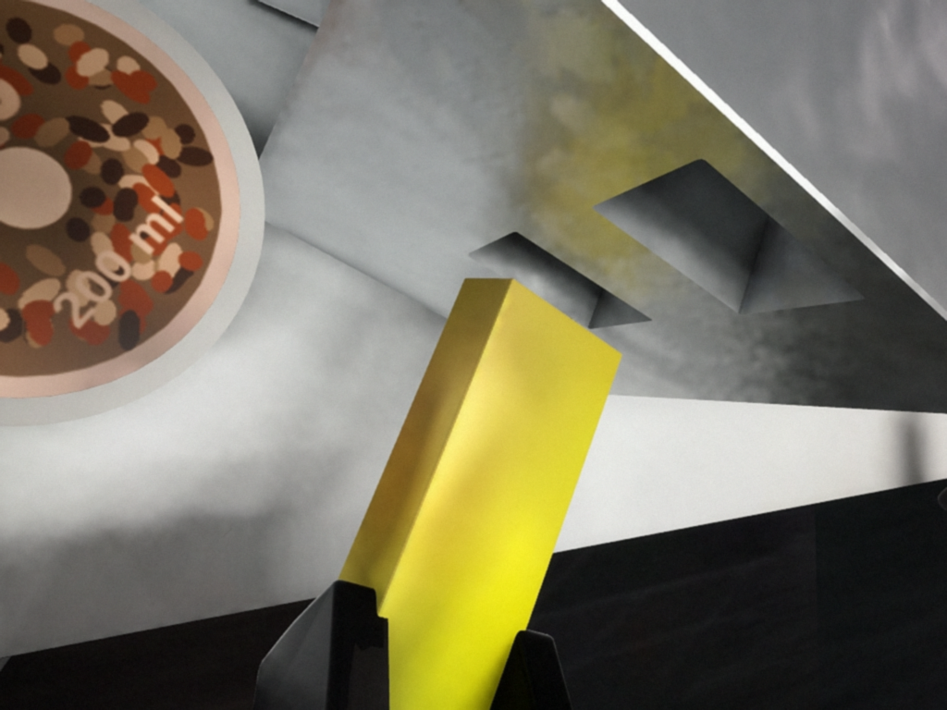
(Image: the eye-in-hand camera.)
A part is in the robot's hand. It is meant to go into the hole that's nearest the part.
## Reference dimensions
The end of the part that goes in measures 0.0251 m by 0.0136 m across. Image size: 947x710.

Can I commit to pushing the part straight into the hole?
Not yet. Roll the part 9° counterclockwise, as seen from its tail end. Then guide it straight in.
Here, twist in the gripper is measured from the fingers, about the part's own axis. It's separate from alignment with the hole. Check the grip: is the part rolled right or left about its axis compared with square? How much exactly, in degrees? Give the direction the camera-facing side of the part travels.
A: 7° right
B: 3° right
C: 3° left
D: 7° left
A
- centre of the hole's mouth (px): (557, 287)
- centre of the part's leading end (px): (545, 313)
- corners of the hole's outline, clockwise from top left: (462, 252), (516, 231), (656, 322), (589, 328)
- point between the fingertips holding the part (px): (411, 643)
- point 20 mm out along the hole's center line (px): (512, 407)
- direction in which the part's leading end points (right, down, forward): [0.38, -0.91, 0.18]
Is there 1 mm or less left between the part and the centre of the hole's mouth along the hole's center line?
no
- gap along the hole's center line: 4.6 mm
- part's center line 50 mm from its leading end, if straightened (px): (421, 645)
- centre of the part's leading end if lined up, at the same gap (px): (547, 313)
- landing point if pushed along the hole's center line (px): (556, 286)
